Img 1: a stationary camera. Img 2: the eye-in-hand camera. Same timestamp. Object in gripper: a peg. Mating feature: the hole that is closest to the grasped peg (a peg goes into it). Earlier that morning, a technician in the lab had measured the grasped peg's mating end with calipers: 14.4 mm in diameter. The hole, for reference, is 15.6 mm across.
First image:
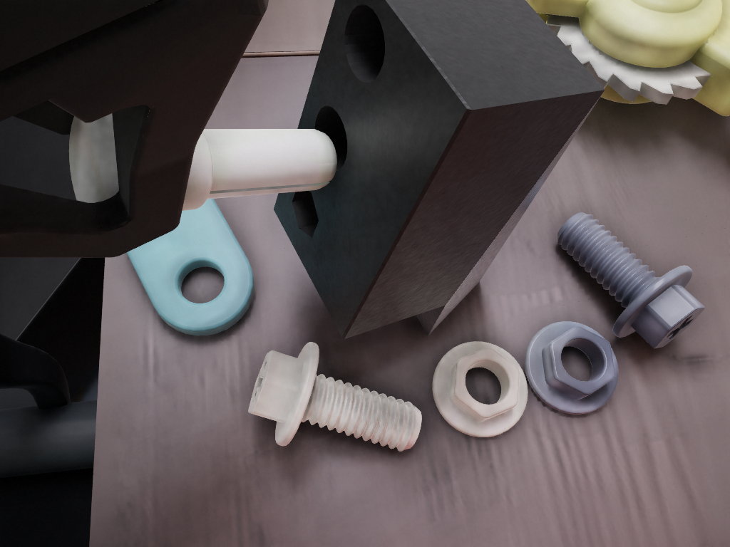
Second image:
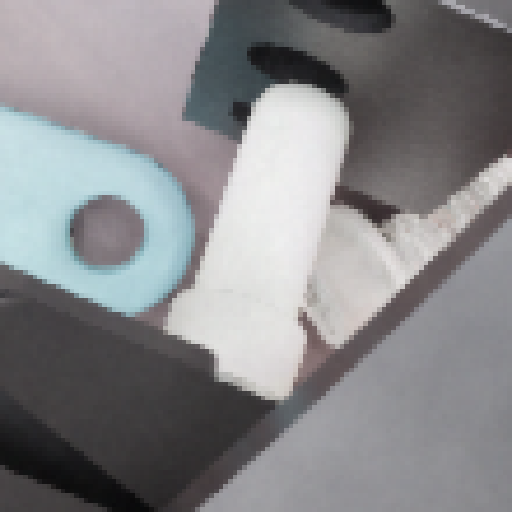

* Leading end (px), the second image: (306, 104)

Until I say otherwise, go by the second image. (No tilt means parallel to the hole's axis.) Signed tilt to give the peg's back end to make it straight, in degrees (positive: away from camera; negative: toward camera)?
+12.7°

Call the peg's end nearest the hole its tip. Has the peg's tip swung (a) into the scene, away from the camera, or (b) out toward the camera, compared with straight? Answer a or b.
a
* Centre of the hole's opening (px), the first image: (330, 138)

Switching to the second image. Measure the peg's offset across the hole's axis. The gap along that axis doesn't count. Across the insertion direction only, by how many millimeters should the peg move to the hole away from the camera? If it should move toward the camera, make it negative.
-3.3 mm

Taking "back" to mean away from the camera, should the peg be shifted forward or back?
forward
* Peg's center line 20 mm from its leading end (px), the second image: (270, 221)
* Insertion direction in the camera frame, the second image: [0.37, -0.87, 0.33]
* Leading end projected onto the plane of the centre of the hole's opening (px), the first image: (333, 157)
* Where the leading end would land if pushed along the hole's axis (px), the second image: (314, 86)
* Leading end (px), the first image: (322, 159)

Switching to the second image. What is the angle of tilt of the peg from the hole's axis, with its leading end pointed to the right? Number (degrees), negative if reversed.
-3.8
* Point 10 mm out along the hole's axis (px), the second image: (272, 131)
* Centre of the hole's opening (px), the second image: (297, 71)

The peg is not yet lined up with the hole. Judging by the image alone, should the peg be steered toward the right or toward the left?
Toward the left

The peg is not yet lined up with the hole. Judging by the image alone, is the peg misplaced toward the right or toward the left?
Toward the right
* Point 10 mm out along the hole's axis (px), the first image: (294, 144)
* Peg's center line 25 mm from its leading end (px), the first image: (234, 163)
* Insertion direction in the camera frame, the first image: [0.84, -0.24, 0.49]

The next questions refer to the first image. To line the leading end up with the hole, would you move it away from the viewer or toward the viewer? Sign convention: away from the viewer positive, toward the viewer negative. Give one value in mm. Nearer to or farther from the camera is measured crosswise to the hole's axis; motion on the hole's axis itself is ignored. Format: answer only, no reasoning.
-0.3

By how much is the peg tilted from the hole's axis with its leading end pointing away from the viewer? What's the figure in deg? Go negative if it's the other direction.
+12.0
